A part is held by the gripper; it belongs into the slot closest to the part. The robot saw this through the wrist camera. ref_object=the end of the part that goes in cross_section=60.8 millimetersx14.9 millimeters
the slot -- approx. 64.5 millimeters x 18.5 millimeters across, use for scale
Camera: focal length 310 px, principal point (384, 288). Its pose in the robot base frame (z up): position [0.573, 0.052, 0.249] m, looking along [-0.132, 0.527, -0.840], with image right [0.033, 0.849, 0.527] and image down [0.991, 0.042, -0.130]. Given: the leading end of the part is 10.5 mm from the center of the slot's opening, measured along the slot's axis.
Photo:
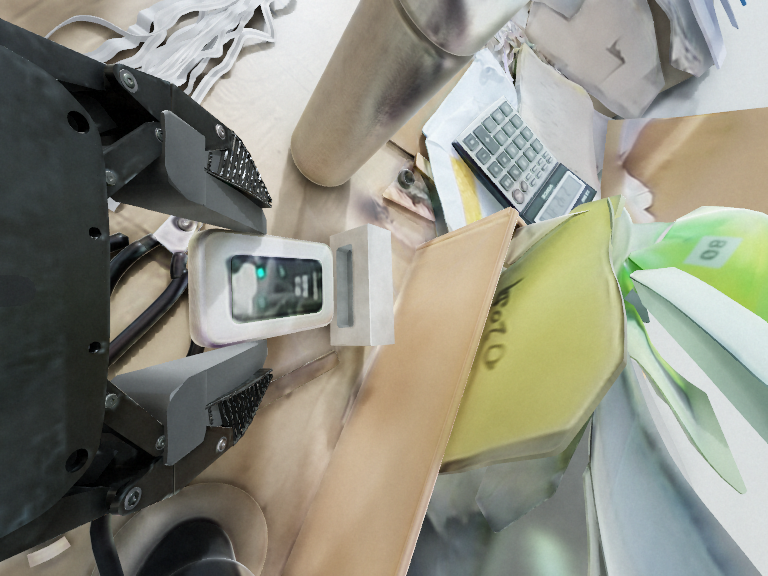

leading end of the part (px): (327, 284)
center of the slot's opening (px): (344, 285)
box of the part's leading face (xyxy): [319, 250, 335, 317]
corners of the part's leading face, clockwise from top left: (319, 252), (333, 250), (335, 317), (321, 316)
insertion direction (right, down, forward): [0.65, 0.08, 0.76]
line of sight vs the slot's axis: 48°
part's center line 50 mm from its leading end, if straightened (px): (266, 277)
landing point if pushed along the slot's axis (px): (337, 285)

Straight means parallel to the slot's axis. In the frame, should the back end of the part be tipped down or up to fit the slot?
up

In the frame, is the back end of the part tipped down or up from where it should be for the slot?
down

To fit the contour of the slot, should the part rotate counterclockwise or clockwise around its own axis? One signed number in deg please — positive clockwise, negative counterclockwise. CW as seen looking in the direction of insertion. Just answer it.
-6

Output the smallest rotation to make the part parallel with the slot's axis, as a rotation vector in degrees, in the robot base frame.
[8, -2, -7]

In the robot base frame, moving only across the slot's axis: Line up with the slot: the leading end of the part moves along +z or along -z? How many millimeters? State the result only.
+z, 7 mm

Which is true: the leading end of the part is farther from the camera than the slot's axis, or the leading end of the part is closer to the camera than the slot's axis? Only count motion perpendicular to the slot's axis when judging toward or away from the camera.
farther

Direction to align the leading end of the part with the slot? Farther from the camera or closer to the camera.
closer

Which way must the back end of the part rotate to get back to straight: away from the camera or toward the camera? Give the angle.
Away from the camera, 9°

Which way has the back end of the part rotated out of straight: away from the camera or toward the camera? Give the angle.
Toward the camera, 9°

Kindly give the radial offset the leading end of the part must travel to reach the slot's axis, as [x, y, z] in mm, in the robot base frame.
[1.0, 2.3, 7.3]
